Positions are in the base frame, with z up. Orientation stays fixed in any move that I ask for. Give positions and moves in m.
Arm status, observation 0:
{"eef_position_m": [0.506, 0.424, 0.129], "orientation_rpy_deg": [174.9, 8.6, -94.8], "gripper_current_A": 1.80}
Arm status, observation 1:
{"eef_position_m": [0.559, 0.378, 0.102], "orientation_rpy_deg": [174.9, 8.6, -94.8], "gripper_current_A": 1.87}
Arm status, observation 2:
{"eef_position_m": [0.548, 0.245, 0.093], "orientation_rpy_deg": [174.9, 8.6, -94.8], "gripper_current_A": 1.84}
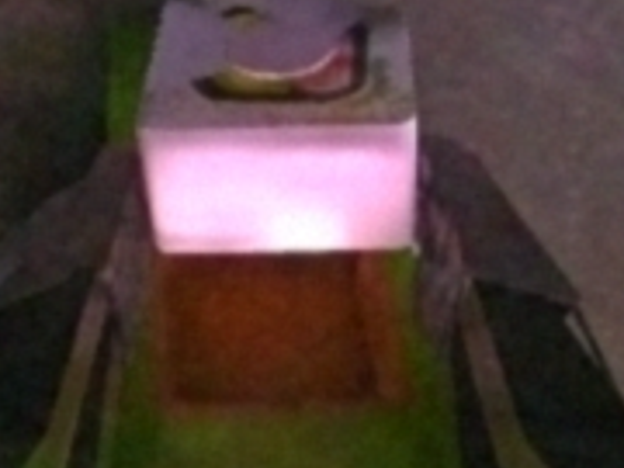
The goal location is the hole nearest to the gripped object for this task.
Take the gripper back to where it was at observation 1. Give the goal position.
[0.559, 0.378, 0.102]
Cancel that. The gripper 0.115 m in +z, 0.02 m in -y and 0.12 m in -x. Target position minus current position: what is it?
[-0.120, -0.020, 0.115]
